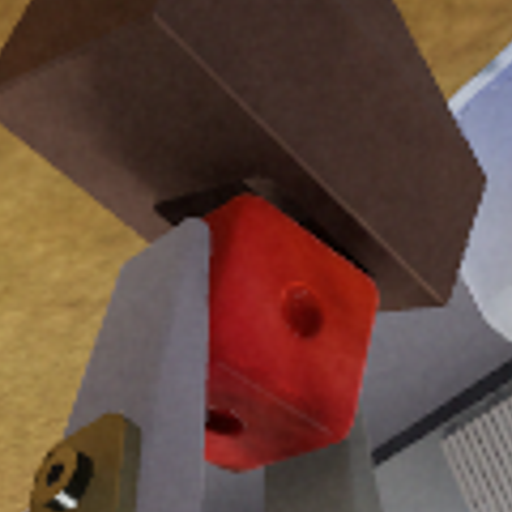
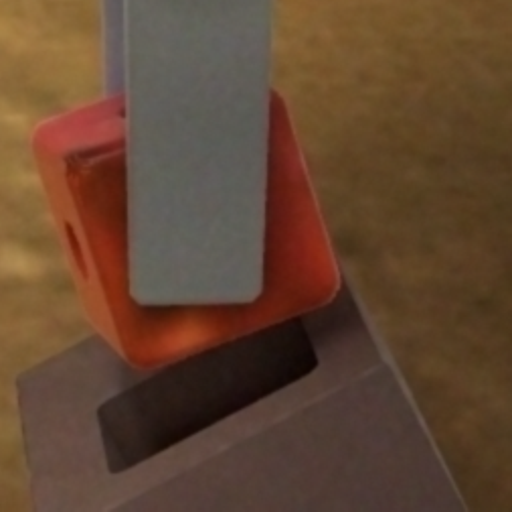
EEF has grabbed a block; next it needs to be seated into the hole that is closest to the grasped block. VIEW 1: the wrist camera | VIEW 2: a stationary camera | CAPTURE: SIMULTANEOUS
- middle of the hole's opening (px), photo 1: (262, 242)
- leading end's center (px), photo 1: (262, 266)
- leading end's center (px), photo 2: (216, 315)
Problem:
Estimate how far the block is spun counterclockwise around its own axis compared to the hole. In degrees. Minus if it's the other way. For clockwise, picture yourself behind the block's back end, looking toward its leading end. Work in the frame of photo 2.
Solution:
9.1
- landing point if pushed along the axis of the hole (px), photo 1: (276, 230)
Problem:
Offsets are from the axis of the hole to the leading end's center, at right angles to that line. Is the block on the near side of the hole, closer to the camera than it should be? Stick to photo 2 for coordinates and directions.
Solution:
No
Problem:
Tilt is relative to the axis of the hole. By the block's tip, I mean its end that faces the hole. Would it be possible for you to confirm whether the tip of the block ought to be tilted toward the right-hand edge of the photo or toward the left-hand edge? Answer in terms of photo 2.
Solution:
It ought to be tilted toward the right-hand edge.
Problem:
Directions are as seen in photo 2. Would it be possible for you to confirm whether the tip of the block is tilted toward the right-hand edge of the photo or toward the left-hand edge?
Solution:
It is tilted toward the left-hand edge.
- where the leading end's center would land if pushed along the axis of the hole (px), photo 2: (241, 362)
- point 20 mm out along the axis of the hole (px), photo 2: (142, 273)
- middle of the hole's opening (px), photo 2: (204, 387)
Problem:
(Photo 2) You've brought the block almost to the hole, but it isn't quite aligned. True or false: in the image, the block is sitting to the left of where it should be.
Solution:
False
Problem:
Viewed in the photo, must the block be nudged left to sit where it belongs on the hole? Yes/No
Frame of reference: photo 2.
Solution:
Yes
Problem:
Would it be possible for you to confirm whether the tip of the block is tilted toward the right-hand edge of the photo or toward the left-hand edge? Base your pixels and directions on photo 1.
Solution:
It is tilted toward the left-hand edge.
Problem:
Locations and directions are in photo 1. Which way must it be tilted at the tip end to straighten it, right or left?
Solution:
right
